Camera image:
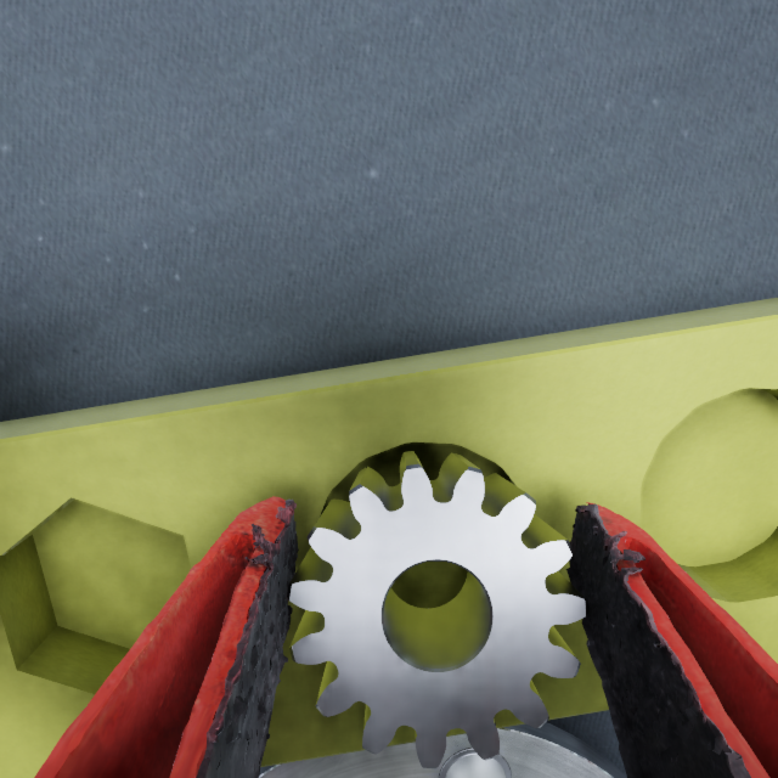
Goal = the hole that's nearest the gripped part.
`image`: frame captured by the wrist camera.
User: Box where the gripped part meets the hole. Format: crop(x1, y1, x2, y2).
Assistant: crop(230, 300, 680, 750)
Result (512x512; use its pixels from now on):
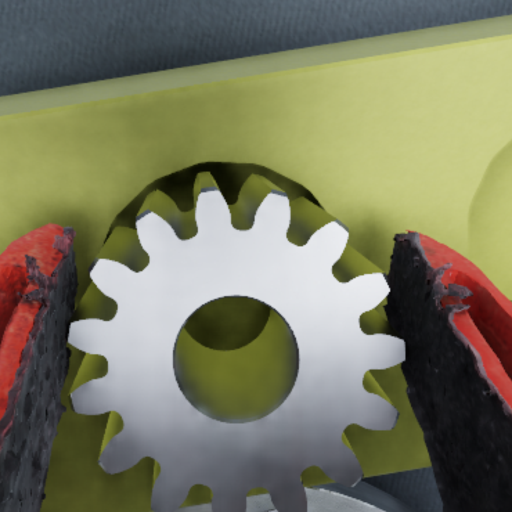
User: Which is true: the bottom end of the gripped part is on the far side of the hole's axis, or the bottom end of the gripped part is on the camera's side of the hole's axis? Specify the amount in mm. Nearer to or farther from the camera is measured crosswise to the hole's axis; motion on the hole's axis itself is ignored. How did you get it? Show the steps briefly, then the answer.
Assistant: Leading end at [224, 302], hole at [223, 285]
Gap along the axis ≈ 5.2 mm
Pushed straight in, it lands at [221, 288]
Its miss has a component of 2.8 px away from the camera
Scale that way ≈ 5.58 px/mm
Offset = 2.8 / 5.58 = 0.5 mm
Final answer: Far side, 0.5 mm
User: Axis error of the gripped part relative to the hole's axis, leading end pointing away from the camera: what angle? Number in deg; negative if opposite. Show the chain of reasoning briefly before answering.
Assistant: If it were straight, the gripped part would be seen about 27° from end-on
It's seen about 15° from end-on
Its back end leans 27 - 15 = 12° towards the camera, so its leading end points away from the camera
Final answer: 12
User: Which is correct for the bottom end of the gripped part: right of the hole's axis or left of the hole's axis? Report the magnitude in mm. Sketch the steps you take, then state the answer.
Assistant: Leading end at [224, 302], hole at [223, 285]
Gap along the axis ≈ 5.2 mm
Pushed straight in, it lands at [221, 288]
Its miss has a component of 2.5 px left
Scale that way ≈ 5.95 px/mm
Offset = 2.5 / 5.95 = 0.4 mm
Final answer: Left, 0.4 mm
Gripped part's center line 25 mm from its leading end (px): [235, 357]
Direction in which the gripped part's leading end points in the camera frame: [0.01, 0.03, 1.00]
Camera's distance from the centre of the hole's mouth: 11.8 cm
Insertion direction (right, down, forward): [-0.03, -0.17, 0.99]
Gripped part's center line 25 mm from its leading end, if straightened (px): [243, 395]
